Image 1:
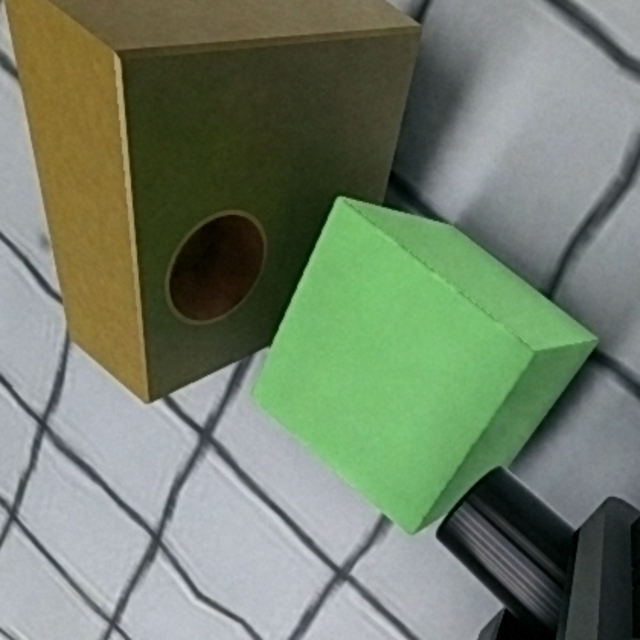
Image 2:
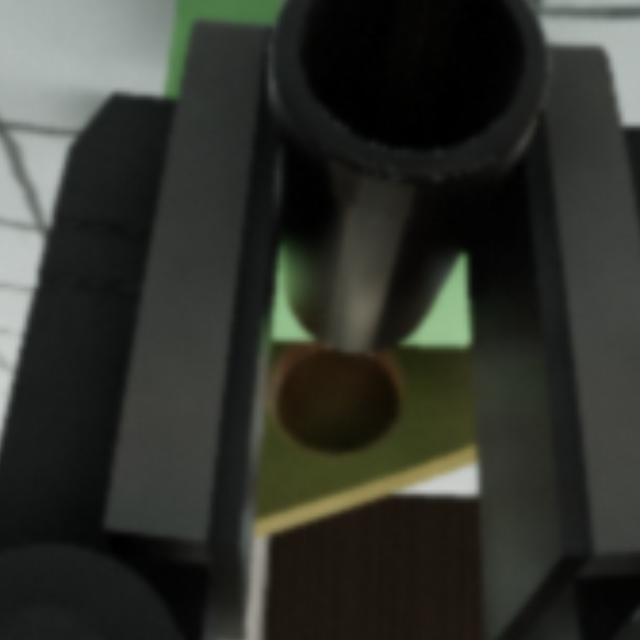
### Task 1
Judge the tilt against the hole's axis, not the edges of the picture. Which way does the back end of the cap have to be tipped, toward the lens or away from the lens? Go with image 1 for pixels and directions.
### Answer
Toward the lens
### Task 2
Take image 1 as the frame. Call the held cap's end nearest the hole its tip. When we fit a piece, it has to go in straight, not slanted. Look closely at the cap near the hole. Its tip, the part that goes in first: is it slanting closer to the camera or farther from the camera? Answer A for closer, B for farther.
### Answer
A
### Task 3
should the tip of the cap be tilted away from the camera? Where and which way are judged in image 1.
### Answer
yes
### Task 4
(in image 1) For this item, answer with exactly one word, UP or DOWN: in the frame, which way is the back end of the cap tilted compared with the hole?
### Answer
DOWN
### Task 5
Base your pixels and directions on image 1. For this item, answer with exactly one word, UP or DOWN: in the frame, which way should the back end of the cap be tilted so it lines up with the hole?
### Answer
UP
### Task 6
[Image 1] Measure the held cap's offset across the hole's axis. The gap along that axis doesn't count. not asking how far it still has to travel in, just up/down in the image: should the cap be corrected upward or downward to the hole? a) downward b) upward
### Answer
b
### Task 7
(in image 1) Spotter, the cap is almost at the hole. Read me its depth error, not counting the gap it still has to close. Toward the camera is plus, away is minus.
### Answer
-1 mm
